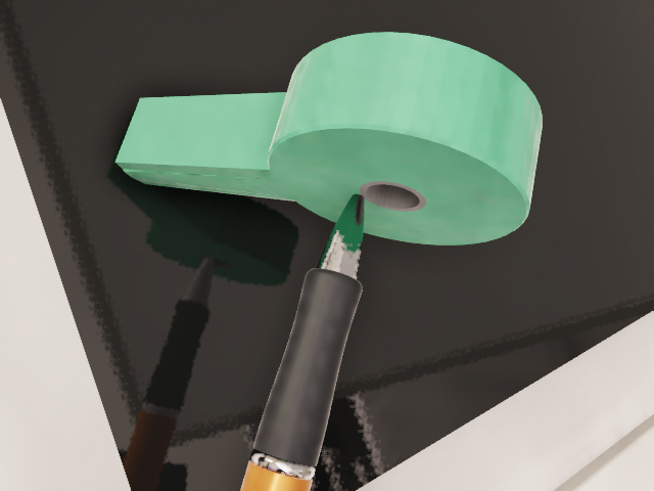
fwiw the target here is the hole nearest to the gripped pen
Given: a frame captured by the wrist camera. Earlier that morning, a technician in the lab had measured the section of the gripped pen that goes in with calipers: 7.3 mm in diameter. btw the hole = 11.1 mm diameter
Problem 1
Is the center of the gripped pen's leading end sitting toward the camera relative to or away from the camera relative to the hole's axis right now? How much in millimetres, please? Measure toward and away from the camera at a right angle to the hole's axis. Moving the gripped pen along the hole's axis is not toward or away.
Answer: 3.0 mm away

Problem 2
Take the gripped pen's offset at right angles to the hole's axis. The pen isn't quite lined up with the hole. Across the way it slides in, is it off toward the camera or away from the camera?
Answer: away

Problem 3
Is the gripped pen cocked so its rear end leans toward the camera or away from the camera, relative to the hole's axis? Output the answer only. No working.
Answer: Away

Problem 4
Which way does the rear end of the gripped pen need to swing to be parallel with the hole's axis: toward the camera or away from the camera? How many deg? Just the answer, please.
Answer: 2 degrees toward

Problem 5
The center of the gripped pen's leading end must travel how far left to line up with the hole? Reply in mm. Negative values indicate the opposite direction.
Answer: -6.9

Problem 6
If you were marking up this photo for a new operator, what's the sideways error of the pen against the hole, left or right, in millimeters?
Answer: Left, 6.9 mm

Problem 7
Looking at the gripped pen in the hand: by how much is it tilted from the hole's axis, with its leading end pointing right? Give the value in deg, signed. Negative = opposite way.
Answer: 2

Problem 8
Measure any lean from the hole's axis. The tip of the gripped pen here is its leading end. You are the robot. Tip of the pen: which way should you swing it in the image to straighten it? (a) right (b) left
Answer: b
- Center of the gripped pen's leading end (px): (358, 196)
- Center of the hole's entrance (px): (392, 196)
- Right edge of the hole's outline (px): (419, 203)
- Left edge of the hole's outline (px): (365, 190)
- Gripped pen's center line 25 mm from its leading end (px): (326, 310)
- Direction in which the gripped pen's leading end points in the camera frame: [0.27, -0.93, 0.26]
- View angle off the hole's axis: 67 degrees

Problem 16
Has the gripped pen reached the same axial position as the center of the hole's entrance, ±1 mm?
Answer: Yes
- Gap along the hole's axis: 0.3 mm
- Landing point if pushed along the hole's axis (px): (358, 194)
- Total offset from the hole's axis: 7.5 mm
